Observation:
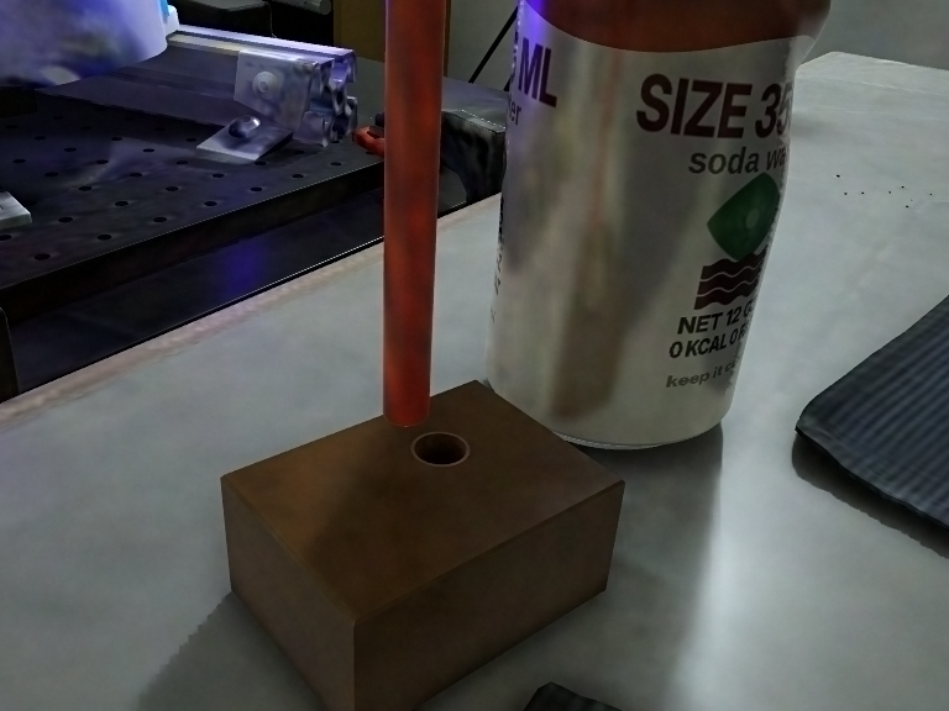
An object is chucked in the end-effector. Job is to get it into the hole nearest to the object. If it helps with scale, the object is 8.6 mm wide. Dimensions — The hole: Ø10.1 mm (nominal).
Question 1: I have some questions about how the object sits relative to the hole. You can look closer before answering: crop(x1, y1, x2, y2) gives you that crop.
crop(280, 270, 530, 520)
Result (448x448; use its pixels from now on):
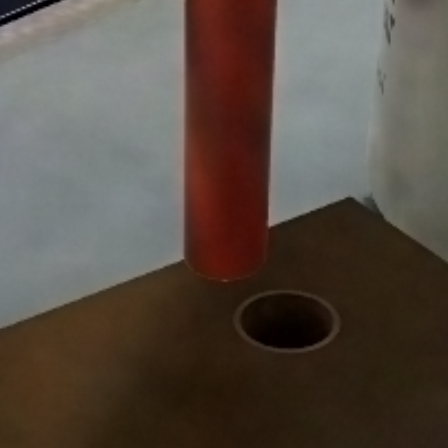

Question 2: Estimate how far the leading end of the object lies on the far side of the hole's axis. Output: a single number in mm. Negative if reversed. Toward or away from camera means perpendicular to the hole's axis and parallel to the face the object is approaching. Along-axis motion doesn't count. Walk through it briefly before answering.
Leading end at (224, 257), hole at (287, 320)
Gap along the axis ≈ 8.8 mm
Pushed straight in, it lands at (222, 327)
Its miss has a component of 9.0 px toward the camera
Scale that way ≈ 5.56 px/mm
Offset = 9.0 / 5.56 = 1.6 mm
So: -1.6

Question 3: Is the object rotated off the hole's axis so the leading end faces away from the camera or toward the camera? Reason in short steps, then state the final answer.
Leading end at (224, 257)
20 mm back along its center line: (228, 88)
If it were straight, that would be at (229, 85)
The difference has a component of 2.6 px toward the camera
At about 4.81 px/mm, that's 2.6 / 4.81 = 0.5 mm
Its upper end leans asin(0.5 / 20) = 1° that way, so its leading end points away from the camera
So: away

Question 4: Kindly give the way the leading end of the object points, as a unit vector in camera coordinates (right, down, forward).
[-0.06, 0.85, 0.52]

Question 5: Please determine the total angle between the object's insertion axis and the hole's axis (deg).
2
